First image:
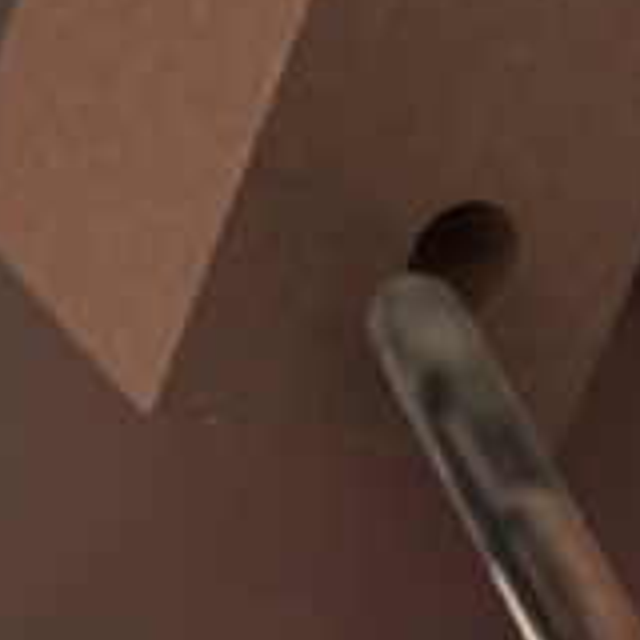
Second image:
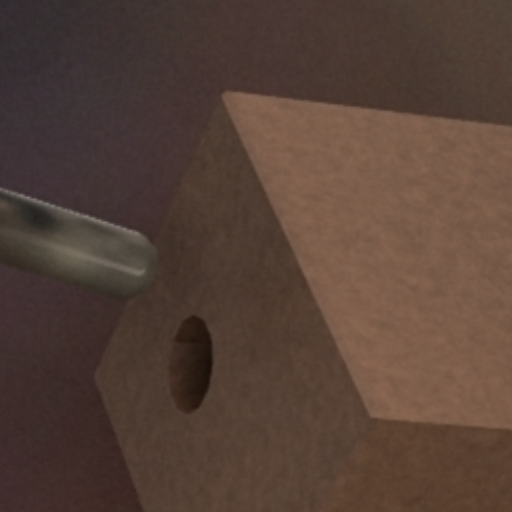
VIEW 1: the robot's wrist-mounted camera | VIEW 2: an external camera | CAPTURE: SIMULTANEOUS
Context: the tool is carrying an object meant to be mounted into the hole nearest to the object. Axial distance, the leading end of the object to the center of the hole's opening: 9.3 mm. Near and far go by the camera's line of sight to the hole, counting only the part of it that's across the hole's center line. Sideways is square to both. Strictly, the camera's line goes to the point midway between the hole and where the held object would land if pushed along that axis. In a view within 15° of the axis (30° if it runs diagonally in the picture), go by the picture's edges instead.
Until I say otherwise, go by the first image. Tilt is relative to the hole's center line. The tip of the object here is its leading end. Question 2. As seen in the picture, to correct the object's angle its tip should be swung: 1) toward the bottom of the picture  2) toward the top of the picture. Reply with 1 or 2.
1

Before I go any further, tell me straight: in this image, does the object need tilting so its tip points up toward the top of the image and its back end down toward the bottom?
No

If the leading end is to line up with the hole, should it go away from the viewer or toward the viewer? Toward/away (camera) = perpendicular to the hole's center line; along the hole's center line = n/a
away

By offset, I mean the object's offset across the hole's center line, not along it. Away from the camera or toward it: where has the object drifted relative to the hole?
Toward it

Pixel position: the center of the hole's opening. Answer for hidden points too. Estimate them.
(462, 260)

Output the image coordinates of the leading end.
(403, 299)

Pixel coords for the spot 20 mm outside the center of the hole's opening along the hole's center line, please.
(588, 369)

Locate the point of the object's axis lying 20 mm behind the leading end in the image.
(490, 459)

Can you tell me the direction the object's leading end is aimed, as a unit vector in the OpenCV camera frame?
[-0.37, -0.69, 0.62]

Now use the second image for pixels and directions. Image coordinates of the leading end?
(147, 272)

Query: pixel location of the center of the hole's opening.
(190, 364)

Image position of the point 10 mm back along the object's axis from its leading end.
(61, 245)

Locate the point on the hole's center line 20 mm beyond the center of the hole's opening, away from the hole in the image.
(23, 349)

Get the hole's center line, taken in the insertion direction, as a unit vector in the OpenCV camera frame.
[0.93, 0.09, 0.35]

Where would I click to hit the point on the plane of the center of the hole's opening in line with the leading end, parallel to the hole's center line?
(225, 280)

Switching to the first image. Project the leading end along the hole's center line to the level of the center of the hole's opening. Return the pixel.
(348, 248)

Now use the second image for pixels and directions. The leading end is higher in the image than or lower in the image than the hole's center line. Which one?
higher

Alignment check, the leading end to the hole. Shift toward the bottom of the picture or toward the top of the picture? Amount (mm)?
10 mm down
